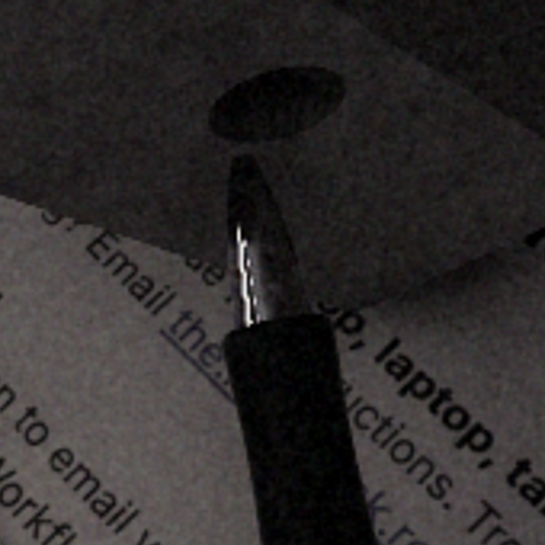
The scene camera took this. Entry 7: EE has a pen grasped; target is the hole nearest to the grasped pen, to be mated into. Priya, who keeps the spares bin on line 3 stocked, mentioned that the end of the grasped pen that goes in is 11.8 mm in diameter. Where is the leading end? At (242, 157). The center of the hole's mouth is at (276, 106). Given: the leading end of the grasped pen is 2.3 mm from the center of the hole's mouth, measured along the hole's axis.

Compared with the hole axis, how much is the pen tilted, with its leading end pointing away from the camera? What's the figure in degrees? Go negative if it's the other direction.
-13

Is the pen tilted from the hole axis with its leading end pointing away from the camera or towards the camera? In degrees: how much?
13° towards

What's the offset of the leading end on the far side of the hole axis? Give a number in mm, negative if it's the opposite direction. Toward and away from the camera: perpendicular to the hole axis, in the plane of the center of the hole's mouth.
+5

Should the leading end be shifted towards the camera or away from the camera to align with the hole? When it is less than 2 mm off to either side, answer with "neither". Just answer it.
towards

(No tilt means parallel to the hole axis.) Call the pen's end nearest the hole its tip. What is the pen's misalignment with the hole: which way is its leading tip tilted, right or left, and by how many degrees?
Right, 3 degrees

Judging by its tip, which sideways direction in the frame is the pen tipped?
Right
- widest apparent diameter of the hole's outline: 143 px
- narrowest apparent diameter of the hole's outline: 68 px
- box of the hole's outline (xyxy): [207, 65, 345, 143]
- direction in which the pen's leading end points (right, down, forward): [-0.18, -0.98, 0.11]
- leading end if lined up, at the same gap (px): (281, 125)
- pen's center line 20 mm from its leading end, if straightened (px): (285, 332)
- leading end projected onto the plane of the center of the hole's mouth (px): (237, 139)
